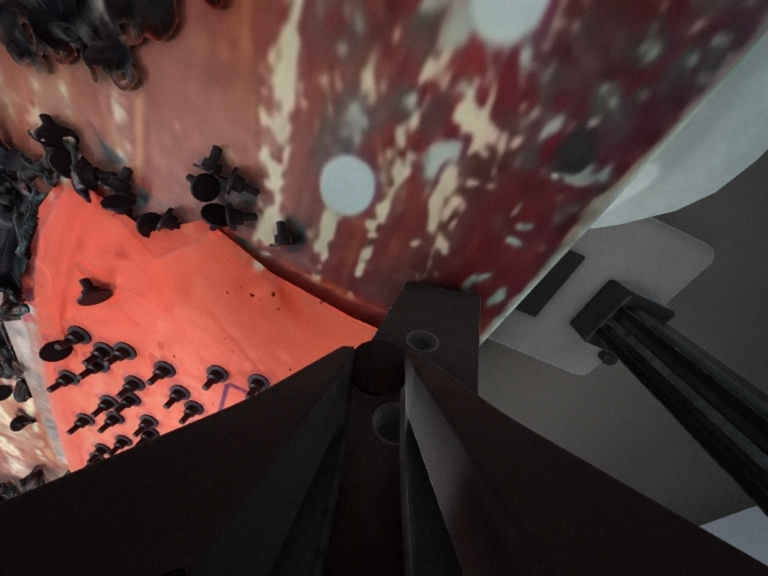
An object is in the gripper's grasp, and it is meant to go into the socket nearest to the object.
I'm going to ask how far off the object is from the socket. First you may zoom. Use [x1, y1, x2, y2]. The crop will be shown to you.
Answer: [310, 330, 470, 490]
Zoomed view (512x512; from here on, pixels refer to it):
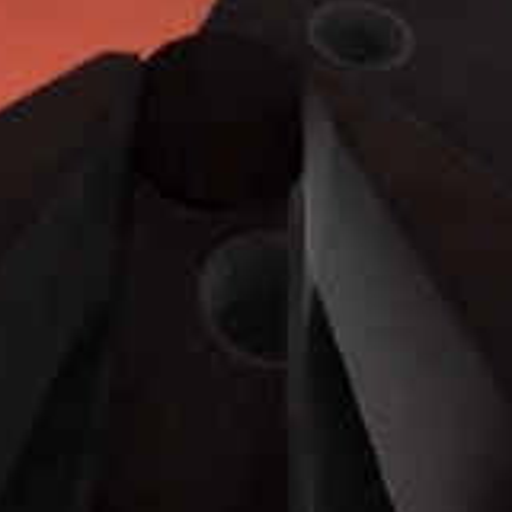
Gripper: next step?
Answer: Tilt the object's back end 12° away from the camera, pivoting on its leading end. Shift the object 6 mm right and 1 mm towards the camera. Then push it straight in.
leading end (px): [212, 203]
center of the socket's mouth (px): [273, 294]
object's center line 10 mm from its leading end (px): [218, 132]
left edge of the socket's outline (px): [205, 285]
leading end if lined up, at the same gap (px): [282, 225]
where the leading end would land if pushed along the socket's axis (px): [206, 272]
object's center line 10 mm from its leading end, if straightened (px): [219, 110]
